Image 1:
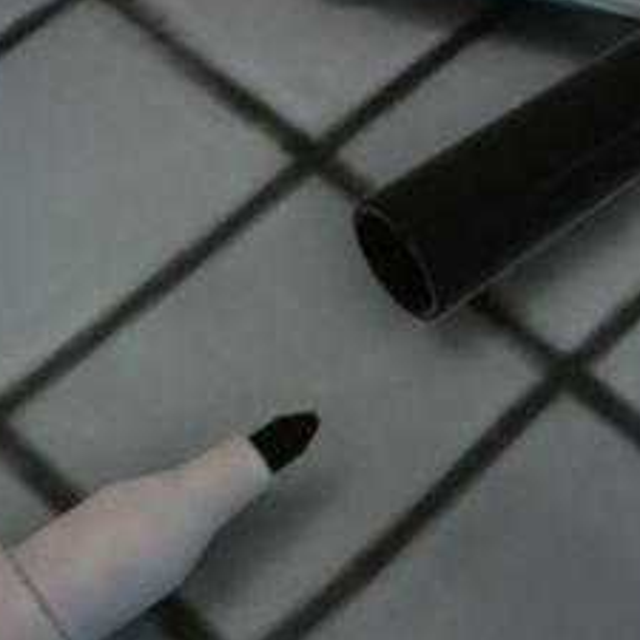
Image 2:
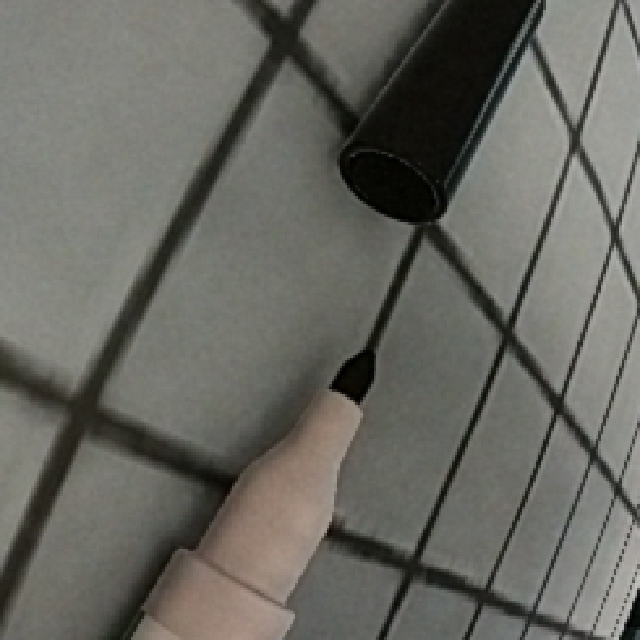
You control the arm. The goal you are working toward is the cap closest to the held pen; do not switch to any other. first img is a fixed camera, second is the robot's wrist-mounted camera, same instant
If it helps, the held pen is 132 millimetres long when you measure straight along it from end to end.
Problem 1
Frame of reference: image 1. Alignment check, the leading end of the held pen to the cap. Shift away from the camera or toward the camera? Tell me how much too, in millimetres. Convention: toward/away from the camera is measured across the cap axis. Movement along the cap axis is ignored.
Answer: away, 5.5 mm
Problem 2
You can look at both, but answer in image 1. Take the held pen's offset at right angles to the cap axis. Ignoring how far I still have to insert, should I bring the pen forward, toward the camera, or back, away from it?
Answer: I should bring it back.
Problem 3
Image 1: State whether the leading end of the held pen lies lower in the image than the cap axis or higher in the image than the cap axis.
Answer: lower
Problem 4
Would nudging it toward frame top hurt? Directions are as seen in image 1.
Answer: No
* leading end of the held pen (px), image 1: (315, 417)
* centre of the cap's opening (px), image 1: (393, 263)
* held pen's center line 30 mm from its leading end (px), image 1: (53, 597)
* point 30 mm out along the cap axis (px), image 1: (154, 420)
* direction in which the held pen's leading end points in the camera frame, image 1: [0.80, -0.54, 0.25]
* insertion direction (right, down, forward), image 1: [0.80, -0.54, 0.27]
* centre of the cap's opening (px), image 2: (390, 186)
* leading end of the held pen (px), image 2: (370, 352)
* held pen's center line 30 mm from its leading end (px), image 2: (243, 570)
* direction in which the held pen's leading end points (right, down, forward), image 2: [0.48, -0.80, 0.35]
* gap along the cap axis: 17.6 mm
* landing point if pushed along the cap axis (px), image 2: (430, 239)
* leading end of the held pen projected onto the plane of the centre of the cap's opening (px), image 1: (456, 322)
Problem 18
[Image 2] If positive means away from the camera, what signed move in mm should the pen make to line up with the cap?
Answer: -6.5 mm
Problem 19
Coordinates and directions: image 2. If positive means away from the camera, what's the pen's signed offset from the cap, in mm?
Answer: +6.5 mm
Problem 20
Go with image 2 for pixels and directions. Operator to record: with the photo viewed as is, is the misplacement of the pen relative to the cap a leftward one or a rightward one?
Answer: Rightward
